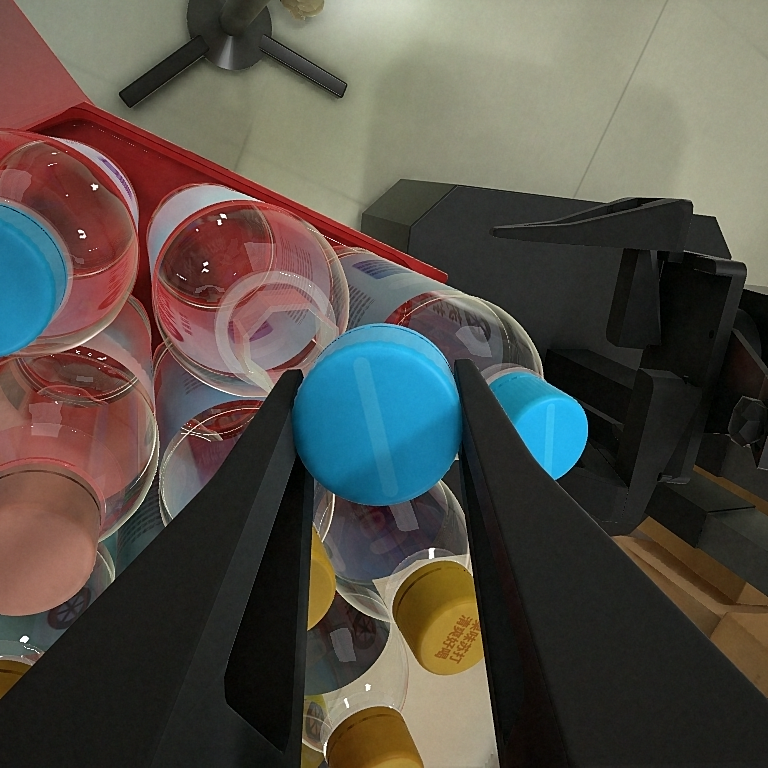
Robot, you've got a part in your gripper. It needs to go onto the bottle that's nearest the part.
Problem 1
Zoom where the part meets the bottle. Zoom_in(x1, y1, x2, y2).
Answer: zoom_in(180, 150, 530, 500)
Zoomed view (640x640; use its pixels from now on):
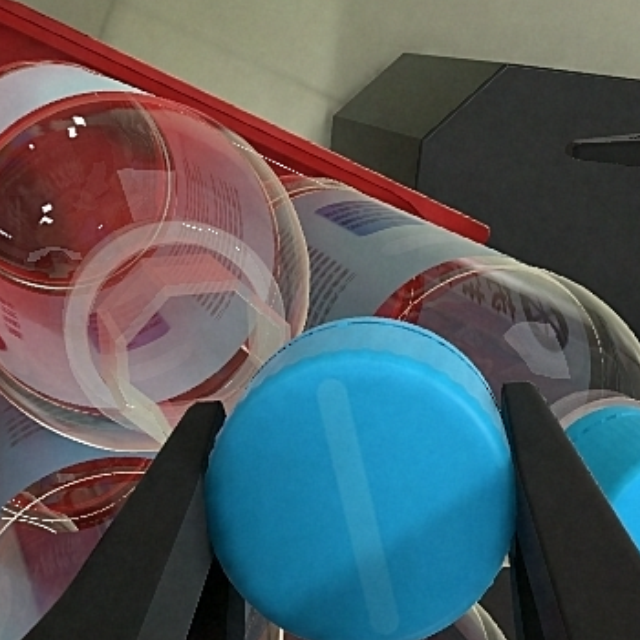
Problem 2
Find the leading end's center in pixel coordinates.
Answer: (368, 453)
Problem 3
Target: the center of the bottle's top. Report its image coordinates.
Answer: (206, 368)
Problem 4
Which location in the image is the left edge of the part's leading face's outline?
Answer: (232, 458)
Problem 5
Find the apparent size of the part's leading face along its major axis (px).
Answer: 274 px
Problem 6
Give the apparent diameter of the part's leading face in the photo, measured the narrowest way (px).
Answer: 264 px
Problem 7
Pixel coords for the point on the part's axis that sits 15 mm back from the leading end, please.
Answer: (361, 492)
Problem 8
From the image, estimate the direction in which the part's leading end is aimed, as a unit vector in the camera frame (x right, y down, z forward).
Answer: [0.04, -0.23, 0.97]
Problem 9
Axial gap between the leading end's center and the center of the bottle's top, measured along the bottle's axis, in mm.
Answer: 31 mm
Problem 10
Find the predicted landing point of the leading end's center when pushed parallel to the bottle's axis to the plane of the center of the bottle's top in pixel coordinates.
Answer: (287, 371)
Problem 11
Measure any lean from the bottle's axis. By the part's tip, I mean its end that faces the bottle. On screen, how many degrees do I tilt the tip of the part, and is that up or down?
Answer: 7°, up
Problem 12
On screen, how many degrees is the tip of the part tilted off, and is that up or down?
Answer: 7°, down
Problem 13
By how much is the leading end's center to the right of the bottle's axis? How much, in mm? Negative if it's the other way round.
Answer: 11
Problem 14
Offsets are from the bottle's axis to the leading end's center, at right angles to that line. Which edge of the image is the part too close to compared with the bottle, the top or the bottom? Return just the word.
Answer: bottom
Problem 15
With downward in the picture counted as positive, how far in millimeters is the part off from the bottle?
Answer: +2 mm
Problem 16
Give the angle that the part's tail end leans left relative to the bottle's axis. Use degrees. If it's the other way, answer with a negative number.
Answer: 22
